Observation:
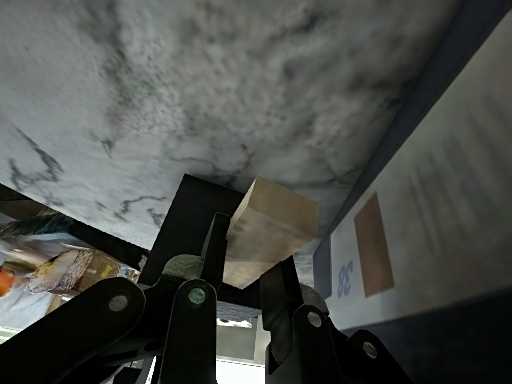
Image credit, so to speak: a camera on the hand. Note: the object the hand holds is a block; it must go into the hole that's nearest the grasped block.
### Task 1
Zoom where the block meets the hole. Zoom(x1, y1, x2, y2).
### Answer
zoom(170, 190, 340, 360)
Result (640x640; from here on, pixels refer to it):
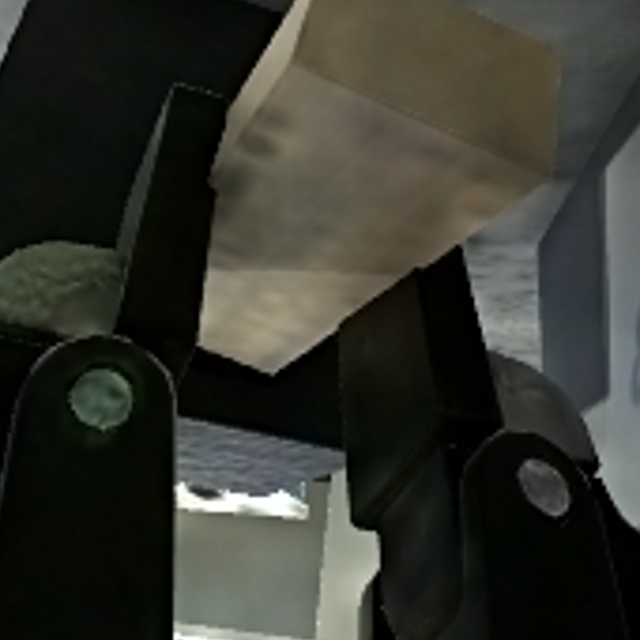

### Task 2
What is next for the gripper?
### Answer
Twist the block 8° counterclockwise, as seen from its back end. Then guide it straight in.

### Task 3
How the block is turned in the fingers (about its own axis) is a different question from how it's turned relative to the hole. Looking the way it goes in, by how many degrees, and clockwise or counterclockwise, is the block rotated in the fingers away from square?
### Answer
It's rotated 8° clockwise away from square.

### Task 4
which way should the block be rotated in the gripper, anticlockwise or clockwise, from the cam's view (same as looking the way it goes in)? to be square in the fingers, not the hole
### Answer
anticlockwise

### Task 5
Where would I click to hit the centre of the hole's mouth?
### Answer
(204, 313)

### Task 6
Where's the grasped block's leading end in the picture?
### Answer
(213, 301)

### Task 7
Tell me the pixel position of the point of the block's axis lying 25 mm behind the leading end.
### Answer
(263, 246)

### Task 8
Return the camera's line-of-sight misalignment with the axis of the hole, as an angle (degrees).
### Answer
21

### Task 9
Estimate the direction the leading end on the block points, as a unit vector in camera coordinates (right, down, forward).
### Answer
[-0.37, 0.56, 0.74]

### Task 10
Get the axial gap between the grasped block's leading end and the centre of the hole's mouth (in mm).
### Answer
5.0

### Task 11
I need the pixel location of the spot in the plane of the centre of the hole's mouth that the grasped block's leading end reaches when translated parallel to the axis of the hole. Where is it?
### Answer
(204, 310)
